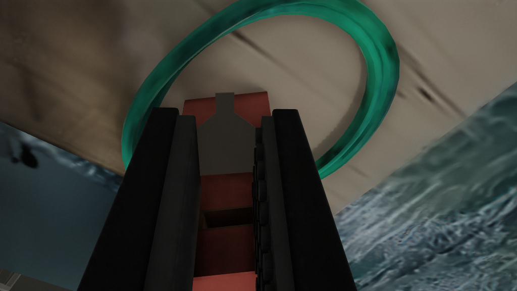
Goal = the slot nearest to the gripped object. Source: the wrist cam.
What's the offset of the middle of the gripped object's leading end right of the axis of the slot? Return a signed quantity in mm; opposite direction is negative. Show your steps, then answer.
Leading end at (226, 179), slot at (232, 217)
Gap along the axis ≈ 11.6 mm
Pushed straight in, it lands at (233, 216)
Its miss has a component of 1.2 px right
Scale that way ≈ 4.58 px/mm
Offset = 1.2 / 4.58 = 0.3 mm
Answer: 0.3
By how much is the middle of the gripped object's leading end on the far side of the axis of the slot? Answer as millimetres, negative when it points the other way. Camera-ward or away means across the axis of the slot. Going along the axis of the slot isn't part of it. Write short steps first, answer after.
Leading end at (226, 179), slot at (232, 217)
Gap along the axis ≈ 11.6 mm
Pushed straight in, it lands at (233, 216)
Its miss has a component of 0.1 px away from the camera
Scale that way ≈ 3.56 px/mm
Offset = 0.1 / 3.56 = 0.0 mm
Answer: 0.0
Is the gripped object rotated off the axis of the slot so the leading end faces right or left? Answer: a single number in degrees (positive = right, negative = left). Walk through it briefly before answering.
Leading end at (226, 179)
10 mm back along its center line: (226, 140)
If it were straight, that would be at (218, 140)
The difference has a component of 7.3 px right
At about 5.56 px/mm, that's 7.3 / 5.56 = 1.3 mm
Its back end leans asin(1.3 / 10) = 7° that way, so its leading end points left
Answer: -7
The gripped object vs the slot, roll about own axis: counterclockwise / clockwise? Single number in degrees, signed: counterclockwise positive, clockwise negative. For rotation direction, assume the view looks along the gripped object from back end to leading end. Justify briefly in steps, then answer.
Across its leading end, its midline runs from (195, 181) to (256, 177)
Matched to the slot, that would run from (195, 179) to (256, 179)
So it's rolled about 5° counterclockwise
Answer: 5
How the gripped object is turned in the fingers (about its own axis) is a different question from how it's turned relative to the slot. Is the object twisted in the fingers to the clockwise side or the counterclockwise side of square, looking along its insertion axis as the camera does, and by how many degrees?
the counterclockwise side, 6 degrees
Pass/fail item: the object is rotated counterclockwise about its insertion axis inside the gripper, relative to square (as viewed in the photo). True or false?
True
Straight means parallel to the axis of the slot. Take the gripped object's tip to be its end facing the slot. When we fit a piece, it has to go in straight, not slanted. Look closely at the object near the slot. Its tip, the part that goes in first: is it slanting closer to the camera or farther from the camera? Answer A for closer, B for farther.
B
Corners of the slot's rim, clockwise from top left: (203, 212), (261, 206), (262, 222), (202, 228)
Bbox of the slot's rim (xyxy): [202, 206, 262, 228]
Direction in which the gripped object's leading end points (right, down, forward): [-0.05, 0.76, 0.64]
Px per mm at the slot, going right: 4.6
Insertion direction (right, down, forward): [0.08, 0.77, 0.64]
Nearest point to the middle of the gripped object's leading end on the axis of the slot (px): (224, 180)
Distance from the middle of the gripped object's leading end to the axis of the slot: 0.3 mm
